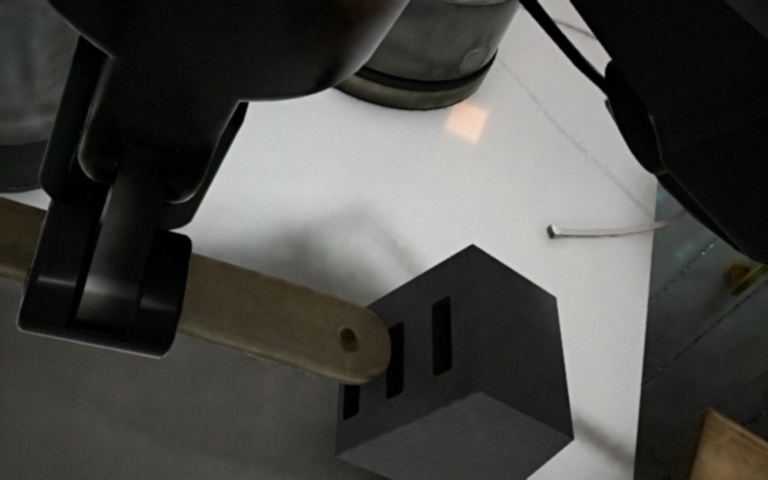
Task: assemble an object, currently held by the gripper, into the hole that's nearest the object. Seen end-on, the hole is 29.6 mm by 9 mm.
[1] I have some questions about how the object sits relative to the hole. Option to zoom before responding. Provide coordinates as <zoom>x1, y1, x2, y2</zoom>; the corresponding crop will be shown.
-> <zoom>200, 160, 520, 480</zoom>
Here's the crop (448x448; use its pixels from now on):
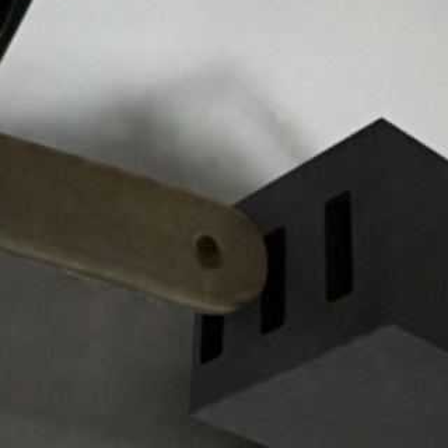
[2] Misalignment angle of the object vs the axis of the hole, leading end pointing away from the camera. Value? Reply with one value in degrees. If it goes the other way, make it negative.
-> -7
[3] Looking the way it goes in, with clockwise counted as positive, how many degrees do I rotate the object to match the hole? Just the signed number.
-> -4
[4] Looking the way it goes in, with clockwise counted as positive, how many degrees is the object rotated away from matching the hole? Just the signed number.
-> +4
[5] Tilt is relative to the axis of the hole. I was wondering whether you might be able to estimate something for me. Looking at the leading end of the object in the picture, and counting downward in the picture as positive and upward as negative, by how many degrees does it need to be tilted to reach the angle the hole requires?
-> +9°
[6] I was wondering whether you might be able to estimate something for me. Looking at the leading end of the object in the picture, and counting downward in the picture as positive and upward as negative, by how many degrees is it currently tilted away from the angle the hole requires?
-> -9°
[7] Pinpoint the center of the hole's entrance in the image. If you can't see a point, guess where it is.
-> x=273, y=279
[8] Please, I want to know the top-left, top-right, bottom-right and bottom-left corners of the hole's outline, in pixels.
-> x=262, y=237, x=285, y=224, x=284, y=324, x=260, y=336
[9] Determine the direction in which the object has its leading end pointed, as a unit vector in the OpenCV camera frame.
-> [0.84, 0.31, 0.44]
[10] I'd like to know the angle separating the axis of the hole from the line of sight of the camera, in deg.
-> 54
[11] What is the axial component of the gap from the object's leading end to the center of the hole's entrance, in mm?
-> 4.6
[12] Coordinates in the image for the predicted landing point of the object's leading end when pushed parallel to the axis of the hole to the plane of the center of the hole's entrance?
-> x=274, y=278
